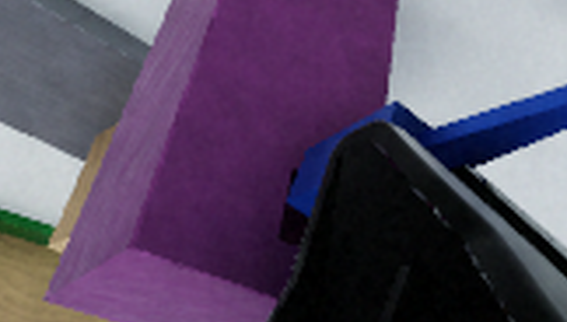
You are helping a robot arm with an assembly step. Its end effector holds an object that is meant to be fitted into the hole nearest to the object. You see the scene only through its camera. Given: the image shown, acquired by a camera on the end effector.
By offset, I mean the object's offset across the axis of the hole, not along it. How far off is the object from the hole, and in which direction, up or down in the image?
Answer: 3.6 mm up
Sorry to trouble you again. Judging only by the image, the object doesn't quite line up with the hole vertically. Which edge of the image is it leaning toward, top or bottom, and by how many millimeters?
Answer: Top, 3.6 mm
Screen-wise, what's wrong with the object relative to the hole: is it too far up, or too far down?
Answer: It's too far up on the screen.
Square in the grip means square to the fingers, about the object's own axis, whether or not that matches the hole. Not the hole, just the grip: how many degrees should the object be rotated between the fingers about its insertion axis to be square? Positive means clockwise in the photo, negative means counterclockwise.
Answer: -10.6°
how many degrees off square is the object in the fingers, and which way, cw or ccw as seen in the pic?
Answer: 10.6° cw
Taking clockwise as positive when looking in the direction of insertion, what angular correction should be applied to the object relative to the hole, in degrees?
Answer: -9.9°
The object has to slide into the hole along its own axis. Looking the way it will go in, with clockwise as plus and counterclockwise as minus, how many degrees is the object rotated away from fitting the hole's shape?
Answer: +9.9°
